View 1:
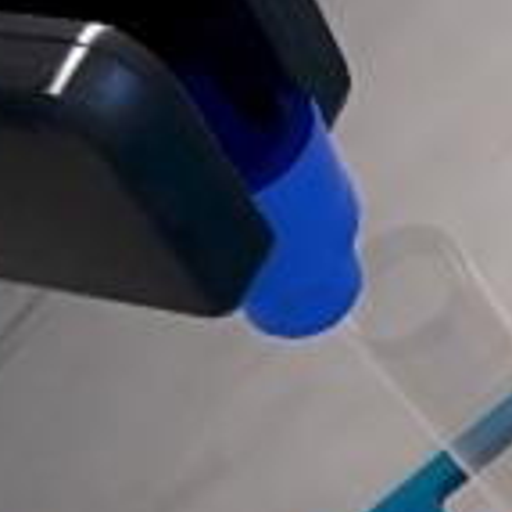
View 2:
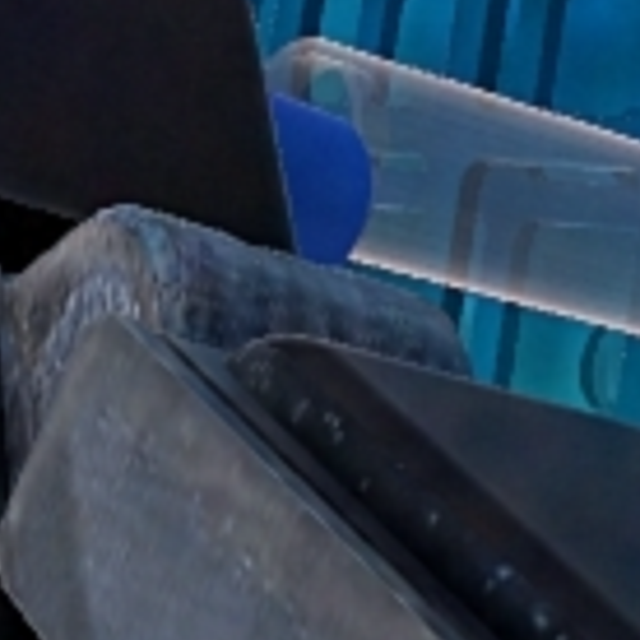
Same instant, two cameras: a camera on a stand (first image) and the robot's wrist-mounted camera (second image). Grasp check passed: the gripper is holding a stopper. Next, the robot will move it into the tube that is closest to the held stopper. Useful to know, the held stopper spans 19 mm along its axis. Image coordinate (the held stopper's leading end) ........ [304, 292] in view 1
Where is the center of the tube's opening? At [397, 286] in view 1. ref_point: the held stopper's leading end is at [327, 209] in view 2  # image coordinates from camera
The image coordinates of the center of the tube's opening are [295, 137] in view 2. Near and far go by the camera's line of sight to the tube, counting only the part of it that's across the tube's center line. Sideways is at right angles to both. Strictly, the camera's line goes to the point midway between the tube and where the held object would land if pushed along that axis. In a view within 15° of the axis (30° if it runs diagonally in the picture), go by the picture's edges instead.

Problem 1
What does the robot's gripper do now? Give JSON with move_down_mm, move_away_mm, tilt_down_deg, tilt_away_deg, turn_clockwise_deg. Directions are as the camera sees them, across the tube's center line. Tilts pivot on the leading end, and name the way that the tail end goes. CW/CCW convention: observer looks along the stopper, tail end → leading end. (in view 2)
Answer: {"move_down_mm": -3.4, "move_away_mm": 6.4, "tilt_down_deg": 4, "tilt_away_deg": -10, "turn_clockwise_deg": 0}
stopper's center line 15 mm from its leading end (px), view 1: [239, 168]
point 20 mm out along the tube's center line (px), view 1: [268, 124]
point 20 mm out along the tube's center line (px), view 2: [18, 58]
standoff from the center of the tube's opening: 1.7 mm
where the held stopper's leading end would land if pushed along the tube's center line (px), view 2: [349, 215]
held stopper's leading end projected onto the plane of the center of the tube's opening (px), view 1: [315, 303]

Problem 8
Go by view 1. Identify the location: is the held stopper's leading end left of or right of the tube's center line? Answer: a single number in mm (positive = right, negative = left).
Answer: -5.9

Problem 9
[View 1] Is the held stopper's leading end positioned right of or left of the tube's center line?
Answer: left
